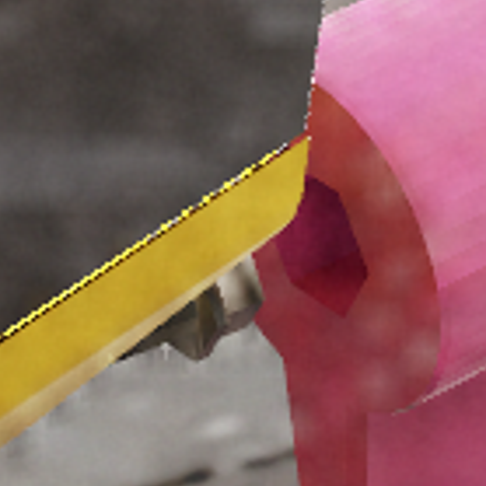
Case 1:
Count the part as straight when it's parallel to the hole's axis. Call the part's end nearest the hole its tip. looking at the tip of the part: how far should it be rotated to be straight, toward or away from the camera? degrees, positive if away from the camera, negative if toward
-3°
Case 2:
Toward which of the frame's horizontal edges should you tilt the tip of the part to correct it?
Toward the top edge
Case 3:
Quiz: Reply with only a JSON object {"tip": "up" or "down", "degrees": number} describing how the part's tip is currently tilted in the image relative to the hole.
{"tip": "down", "degrees": 4}
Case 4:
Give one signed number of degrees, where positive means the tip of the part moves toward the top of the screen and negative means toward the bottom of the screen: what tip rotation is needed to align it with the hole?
4
